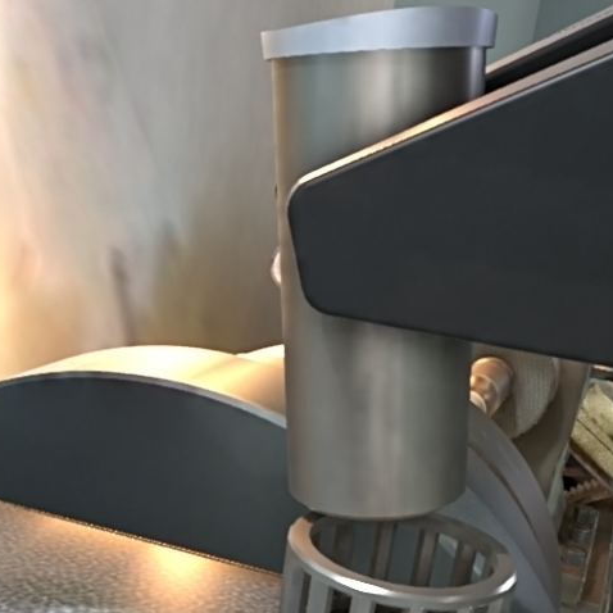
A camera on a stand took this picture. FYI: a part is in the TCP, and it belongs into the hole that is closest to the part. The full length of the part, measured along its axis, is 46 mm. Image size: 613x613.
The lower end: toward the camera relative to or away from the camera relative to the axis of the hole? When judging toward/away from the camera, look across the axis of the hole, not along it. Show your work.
Lower end at (376, 488), hole at (402, 545)
Gap along the axis ≈ 3.3 mm
Pushed straight in, it lands at (372, 515)
Its miss has a component of 24.3 px away from the camera
Scale that way ≈ 3.32 px/mm
Offset = 24.3 / 3.32 = 7.3 mm
Answer: away
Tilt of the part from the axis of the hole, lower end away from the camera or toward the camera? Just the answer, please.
away
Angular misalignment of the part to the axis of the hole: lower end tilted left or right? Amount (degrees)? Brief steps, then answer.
Lower end at (376, 488)
30 mm back along its center line: (377, 203)
If it were straight, that would be at (425, 205)
The difference has a component of 47.6 px left
At about 10.11 px/mm, that's 47.6 / 10.11 = 4.7 mm
Its rear end leans asin(4.7 / 30) = 9° that way, so its lower end points right
Answer: right, 9 degrees
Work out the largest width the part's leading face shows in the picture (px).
177 px
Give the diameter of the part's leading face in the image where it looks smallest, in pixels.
63 px
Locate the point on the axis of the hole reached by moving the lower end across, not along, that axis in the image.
(408, 517)
